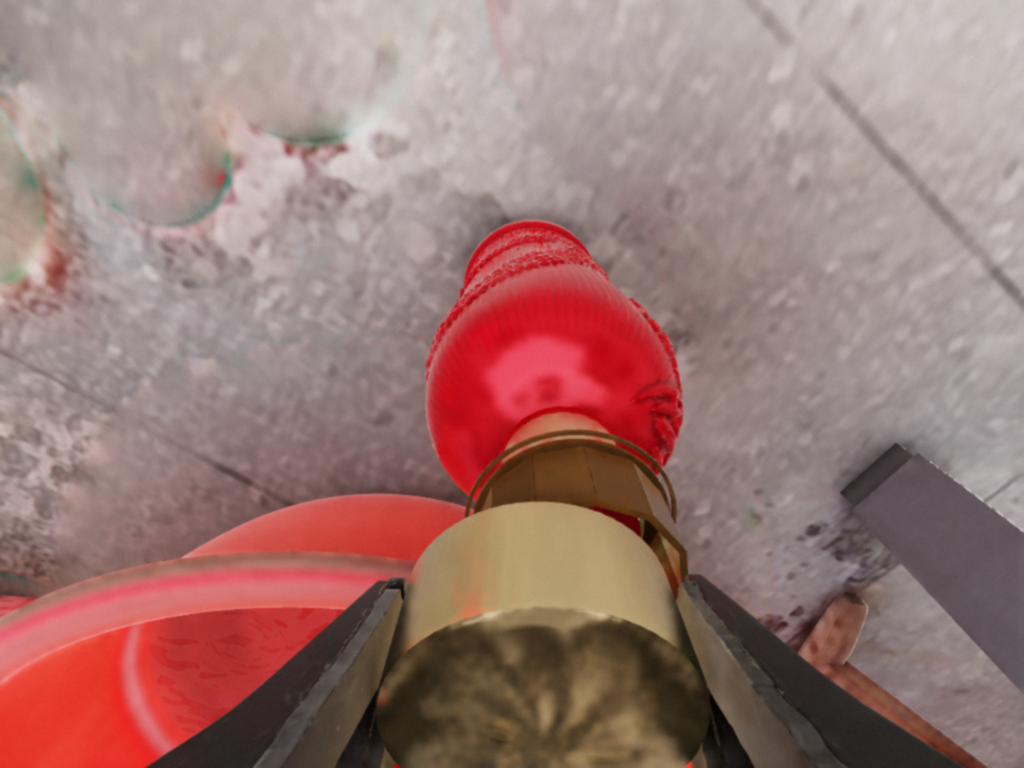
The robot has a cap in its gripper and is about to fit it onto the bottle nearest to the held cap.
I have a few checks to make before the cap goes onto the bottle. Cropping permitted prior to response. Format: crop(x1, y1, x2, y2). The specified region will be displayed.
crop(260, 198, 830, 768)
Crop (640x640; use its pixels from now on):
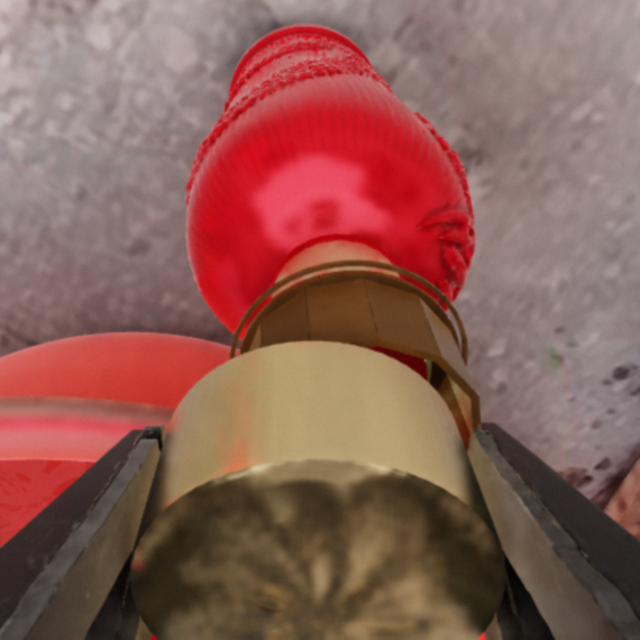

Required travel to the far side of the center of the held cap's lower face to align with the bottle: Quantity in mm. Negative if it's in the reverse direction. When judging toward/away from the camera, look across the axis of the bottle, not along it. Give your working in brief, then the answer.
Leading end at (311, 457), bottle at (362, 438)
Gap along the axis ≈ 5.3 mm
Pushed straight on, it lands at (309, 432)
Its miss has a component of 11.4 px to the near side
Scale that way ≈ 4.35 px/mm
Offset = 11.4 / 4.35 = 2.6 mm
Answer: +2.6

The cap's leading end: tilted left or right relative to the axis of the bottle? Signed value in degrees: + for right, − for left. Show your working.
Leading end at (311, 457)
20 mm back along its center line: (316, 579)
If it were straight, that would be at (319, 578)
The difference has a component of 3.5 px left
At about 7.57 px/mm, that's 3.5 / 7.57 = 0.5 mm
Its tail end leans asin(0.5 / 20) = 1° that way, so its leading end points right
Answer: +1

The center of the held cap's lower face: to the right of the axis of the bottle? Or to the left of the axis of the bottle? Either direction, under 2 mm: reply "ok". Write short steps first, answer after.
Leading end at (311, 457), bottle at (362, 438)
Gap along the axis ≈ 5.3 mm
Pushed straight on, it lands at (309, 432)
Its miss has a component of 51.4 px left
Scale that way ≈ 5.84 px/mm
Offset = 51.4 / 5.84 = 8.8 mm
Answer: left

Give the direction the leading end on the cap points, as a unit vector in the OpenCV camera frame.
[0.01, -0.42, 0.91]

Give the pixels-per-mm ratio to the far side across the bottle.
4.3

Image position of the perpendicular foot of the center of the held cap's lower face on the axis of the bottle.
(366, 463)

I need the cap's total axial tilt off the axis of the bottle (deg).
1 degree
